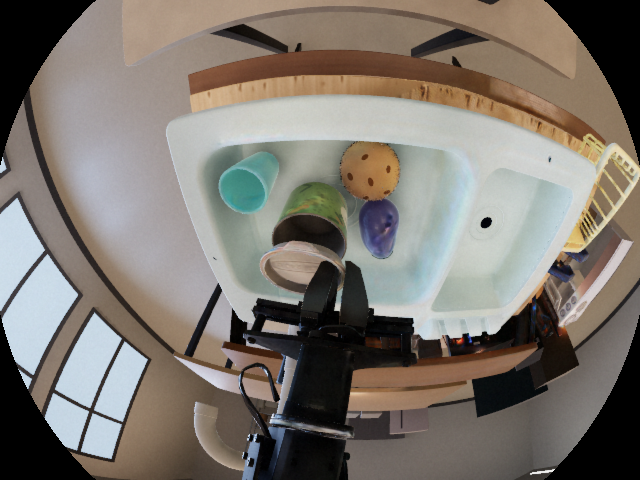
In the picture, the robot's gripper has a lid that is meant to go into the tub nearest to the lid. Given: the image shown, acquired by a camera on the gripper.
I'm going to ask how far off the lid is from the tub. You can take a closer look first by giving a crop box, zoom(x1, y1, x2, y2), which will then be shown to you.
zoom(210, 170, 370, 330)
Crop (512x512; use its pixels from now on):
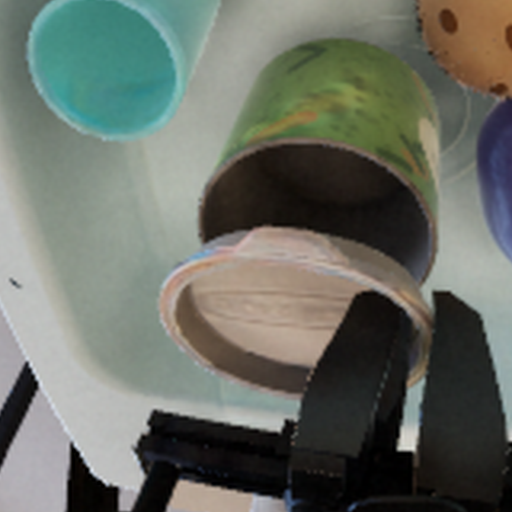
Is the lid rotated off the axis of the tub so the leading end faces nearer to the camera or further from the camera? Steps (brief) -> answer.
If it were straight, the lid would be seen about 47° from end-on
It's seen about 57° from end-on
Its back end leans 57 - 47 = 10° further from the camera, so its leading end points nearer to the camera
Answer: Nearer
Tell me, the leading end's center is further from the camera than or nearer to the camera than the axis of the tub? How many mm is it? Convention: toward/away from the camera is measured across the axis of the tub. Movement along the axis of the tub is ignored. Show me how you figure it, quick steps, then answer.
Leading end at (303, 303), tub at (315, 240)
Gap along the axis ≈ 22.1 mm
Pushed straight in, it lands at (317, 241)
Its miss has a component of 0.7 px further from the camera
Scale that way ≈ 2.93 px/mm
Offset = 0.7 / 2.93 = 0.2 mm
Answer: Further, 0.2 mm
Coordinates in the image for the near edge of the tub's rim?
(337, 146)
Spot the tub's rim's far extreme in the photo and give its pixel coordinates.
(297, 316)
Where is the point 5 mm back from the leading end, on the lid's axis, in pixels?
(299, 321)
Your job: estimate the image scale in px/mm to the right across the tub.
3.9
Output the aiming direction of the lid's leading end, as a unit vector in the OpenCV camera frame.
[0.13, -0.75, 0.65]
